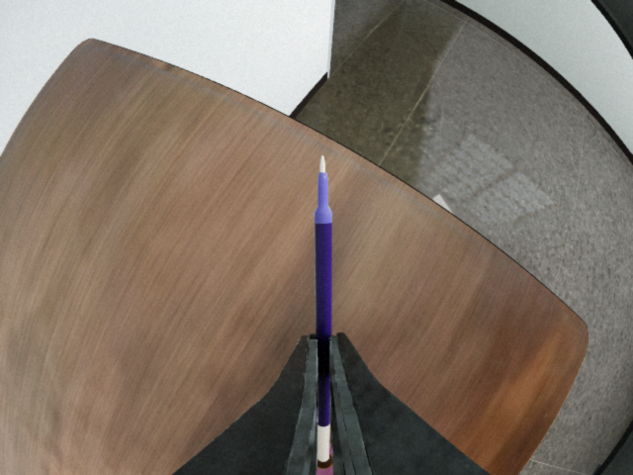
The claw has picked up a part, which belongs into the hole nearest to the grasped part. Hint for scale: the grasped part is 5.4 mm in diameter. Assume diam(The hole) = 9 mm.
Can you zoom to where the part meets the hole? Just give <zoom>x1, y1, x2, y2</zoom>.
<zoom>270, 375, 370, 475</zoom>
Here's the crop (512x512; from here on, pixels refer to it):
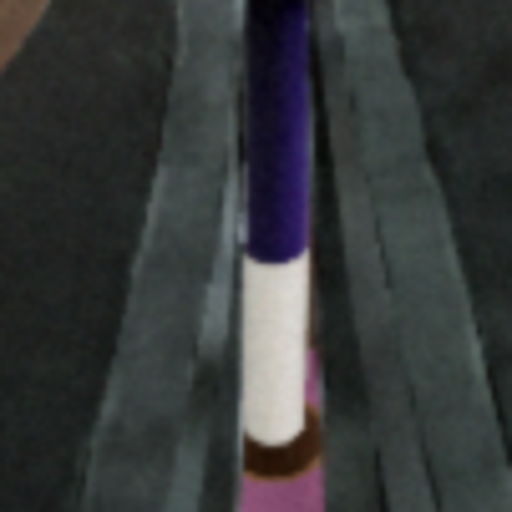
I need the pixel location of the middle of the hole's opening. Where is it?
(273, 437)
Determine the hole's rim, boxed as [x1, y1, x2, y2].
[223, 398, 323, 477]
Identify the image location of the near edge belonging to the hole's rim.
(273, 478)
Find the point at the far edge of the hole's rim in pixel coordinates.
(273, 397)
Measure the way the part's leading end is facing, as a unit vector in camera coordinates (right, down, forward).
[0.01, 0.99, 0.17]
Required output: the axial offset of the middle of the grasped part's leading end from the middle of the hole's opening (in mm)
3 mm
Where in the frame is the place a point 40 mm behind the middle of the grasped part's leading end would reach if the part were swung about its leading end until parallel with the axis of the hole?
(272, 176)
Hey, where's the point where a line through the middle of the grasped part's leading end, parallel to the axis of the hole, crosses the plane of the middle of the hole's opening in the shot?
(273, 435)
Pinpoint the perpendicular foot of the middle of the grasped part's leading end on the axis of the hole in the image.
(273, 424)
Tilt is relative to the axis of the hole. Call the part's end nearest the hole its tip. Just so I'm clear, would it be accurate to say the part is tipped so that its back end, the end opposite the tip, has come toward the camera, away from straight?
No
